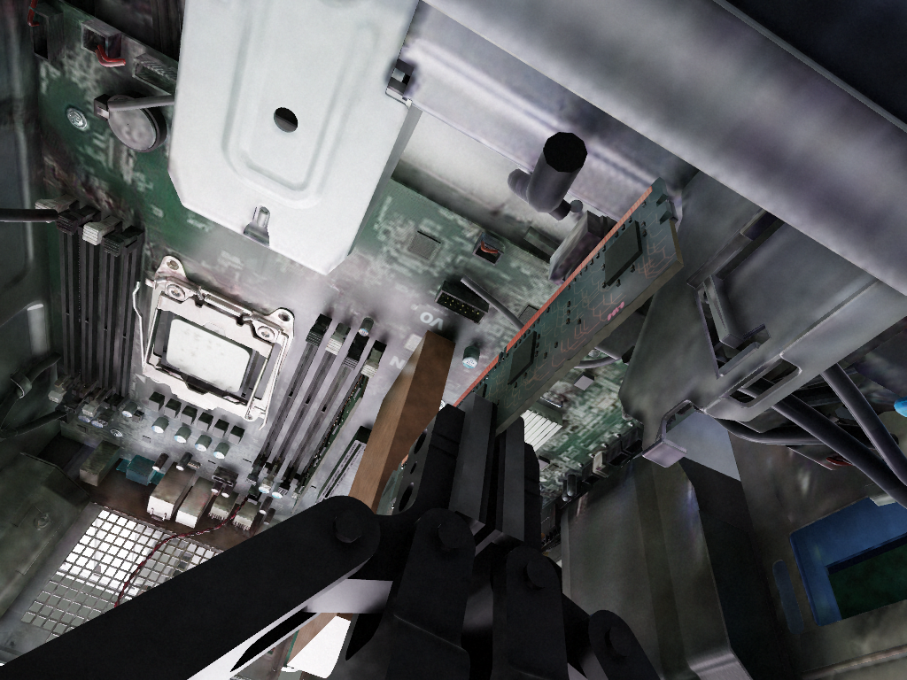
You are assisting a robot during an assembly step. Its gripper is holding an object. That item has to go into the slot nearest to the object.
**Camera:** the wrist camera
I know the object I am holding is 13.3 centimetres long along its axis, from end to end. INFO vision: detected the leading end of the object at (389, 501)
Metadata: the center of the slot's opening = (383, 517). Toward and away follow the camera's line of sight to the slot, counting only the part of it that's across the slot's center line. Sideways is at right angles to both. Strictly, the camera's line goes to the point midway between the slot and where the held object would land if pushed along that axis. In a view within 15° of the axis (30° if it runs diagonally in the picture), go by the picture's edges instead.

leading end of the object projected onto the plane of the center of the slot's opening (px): (382, 509)

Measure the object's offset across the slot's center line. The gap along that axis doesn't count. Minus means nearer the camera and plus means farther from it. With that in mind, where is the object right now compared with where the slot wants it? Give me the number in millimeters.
+2 mm

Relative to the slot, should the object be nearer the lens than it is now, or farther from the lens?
Nearer

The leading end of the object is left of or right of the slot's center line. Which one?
left

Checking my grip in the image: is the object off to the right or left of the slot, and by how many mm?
Left, 2 mm
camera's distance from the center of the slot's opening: 20.1 cm
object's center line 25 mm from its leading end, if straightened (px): (418, 467)
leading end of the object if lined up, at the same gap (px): (390, 509)
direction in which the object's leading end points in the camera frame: [-0.46, 0.59, 0.66]

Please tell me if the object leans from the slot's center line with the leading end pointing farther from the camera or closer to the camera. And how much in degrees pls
1° farther
